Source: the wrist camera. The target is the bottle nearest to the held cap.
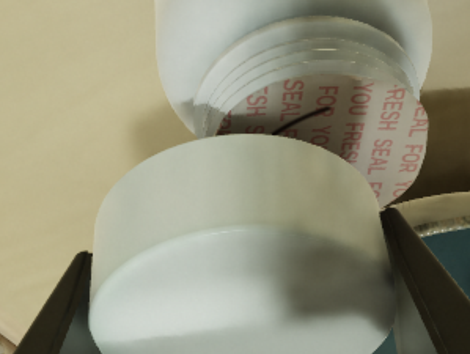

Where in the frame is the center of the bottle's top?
(319, 163)
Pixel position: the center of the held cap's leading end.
(239, 235)
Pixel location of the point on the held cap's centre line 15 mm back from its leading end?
(245, 316)
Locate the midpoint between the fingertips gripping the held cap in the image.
(247, 261)
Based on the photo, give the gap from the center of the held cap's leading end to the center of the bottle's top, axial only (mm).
9.4 mm
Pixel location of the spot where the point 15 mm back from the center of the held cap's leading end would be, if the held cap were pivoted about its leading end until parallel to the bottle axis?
(248, 317)
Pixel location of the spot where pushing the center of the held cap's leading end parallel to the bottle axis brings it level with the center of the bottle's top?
(234, 190)
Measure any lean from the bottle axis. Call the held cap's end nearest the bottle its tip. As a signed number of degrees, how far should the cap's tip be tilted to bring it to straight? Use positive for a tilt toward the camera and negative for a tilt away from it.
+1.7°
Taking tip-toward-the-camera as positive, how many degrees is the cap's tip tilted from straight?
-1.7 degrees
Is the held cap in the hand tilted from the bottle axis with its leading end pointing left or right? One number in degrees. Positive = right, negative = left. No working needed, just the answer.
1.2
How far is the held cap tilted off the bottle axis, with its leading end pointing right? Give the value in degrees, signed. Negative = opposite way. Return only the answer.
1.2
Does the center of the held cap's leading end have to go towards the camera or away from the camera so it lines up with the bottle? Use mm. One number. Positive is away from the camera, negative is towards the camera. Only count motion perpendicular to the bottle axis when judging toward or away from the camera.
-3.3
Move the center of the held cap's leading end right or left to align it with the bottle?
right
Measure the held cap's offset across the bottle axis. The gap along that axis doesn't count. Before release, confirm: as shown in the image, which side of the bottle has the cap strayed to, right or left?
Left
